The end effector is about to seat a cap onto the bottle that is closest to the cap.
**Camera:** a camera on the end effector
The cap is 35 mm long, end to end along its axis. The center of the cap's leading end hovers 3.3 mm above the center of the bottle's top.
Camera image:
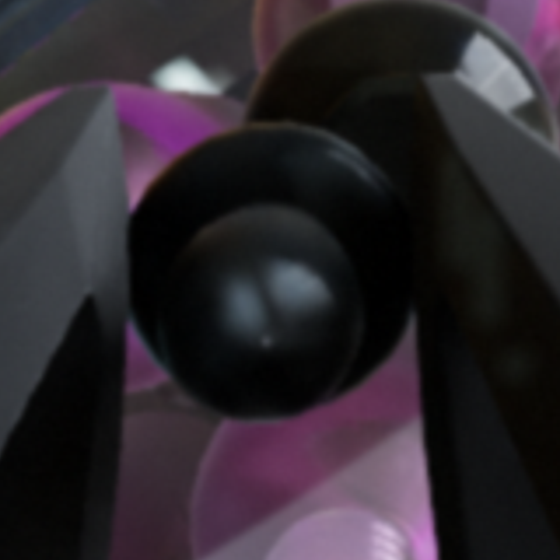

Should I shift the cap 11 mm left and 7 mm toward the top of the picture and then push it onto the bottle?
No. That move goes the wrong way. Tilt the cap's back end 4° left, pivoting on its leading end. Move the cap 11 mm right and 7 mm toward the top of the picture. Then guide it straight on.
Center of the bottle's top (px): x=404, y=169
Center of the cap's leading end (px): x=274, y=252
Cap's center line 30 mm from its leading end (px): x=258, y=325
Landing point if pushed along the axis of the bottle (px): x=277, y=247
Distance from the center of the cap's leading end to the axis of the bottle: 13 mm
